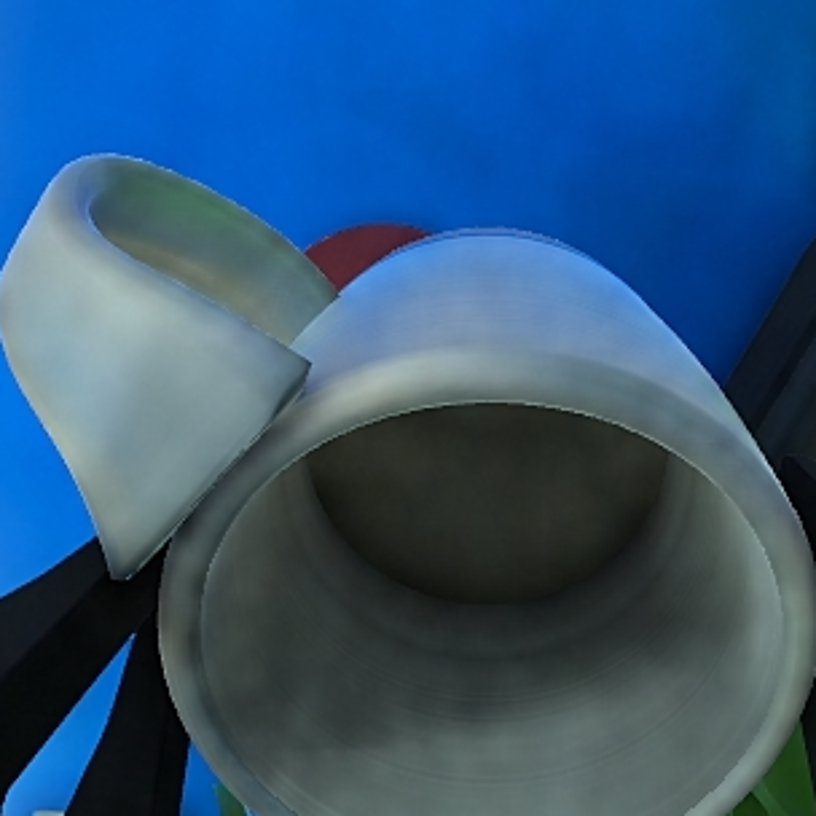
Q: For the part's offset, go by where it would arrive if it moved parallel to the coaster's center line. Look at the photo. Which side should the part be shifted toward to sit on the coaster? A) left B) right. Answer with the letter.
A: A
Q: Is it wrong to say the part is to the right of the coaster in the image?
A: No
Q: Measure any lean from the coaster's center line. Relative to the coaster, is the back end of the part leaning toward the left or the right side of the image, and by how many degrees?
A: Toward the left side, 6 degrees
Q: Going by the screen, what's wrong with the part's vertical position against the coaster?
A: It's high
